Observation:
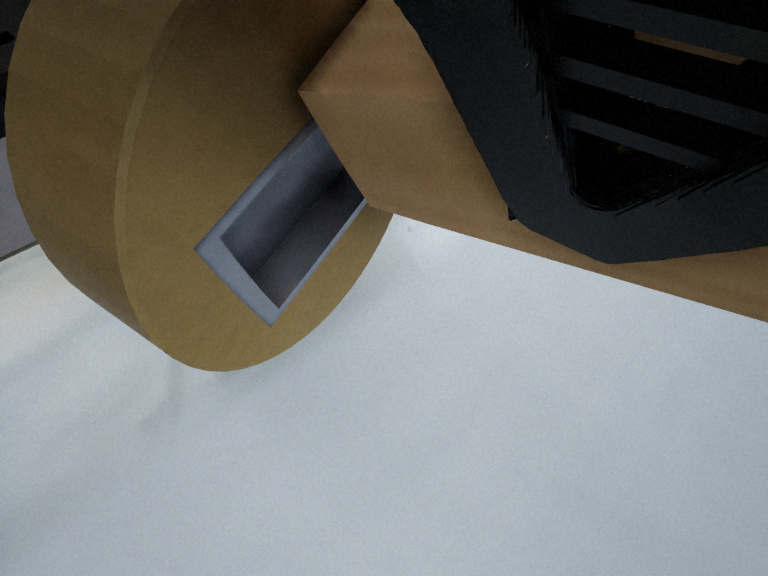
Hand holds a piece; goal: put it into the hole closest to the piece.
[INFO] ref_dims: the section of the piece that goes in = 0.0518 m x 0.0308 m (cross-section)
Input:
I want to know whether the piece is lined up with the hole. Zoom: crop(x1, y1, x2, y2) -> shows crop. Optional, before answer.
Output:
crop(120, 0, 580, 460)
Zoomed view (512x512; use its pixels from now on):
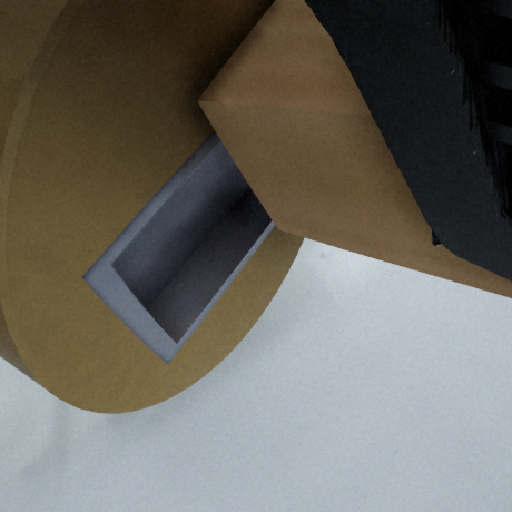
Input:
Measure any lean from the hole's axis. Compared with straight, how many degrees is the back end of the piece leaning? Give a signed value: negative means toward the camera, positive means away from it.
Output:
-14°
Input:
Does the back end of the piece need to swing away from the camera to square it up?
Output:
Yes
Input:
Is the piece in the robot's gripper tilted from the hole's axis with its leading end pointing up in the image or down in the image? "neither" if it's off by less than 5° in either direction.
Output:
Down
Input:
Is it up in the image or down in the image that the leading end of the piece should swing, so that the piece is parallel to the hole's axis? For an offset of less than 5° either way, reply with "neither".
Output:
Up
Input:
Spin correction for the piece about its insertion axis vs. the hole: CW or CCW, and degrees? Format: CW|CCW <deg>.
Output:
CW 6
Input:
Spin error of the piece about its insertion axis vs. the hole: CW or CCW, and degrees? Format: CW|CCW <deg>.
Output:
CCW 6
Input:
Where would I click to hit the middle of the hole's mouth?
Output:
(230, 212)
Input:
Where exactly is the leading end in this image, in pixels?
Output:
(315, 73)
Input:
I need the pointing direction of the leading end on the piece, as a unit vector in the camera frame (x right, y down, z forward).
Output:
[-0.77, -0.33, 0.54]
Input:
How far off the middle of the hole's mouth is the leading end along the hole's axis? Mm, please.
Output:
6.3 mm
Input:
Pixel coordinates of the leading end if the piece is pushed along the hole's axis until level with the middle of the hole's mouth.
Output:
(287, 64)
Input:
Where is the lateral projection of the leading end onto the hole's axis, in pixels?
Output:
(255, 223)
